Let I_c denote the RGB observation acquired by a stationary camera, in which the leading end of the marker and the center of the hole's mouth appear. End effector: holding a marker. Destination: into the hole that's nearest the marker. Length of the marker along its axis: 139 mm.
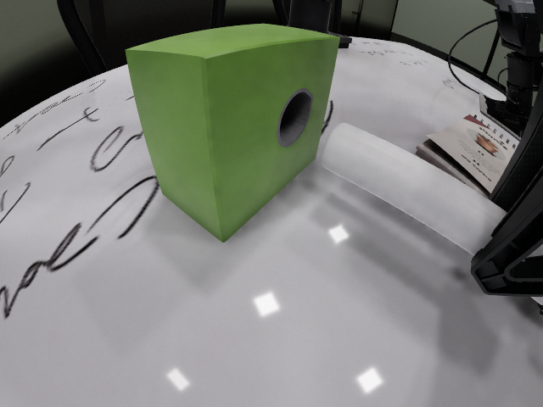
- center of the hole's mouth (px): (296, 117)
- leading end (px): (332, 144)
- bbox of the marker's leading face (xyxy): [319, 121, 344, 166]
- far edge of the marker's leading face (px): (339, 147)
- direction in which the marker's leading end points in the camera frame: [-0.76, -0.48, 0.43]
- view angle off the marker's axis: 70°
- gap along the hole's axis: 11.5 mm
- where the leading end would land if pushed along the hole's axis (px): (303, 131)
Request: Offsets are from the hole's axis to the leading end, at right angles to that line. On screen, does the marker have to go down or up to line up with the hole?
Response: Up
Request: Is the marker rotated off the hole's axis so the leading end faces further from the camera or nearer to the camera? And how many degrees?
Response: further, 5°
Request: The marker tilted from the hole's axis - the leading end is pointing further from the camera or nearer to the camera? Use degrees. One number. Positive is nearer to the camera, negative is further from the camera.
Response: -5
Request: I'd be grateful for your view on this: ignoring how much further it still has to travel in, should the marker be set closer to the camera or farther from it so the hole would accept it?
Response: closer
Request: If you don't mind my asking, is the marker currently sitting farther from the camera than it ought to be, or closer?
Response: farther
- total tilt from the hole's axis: 5°
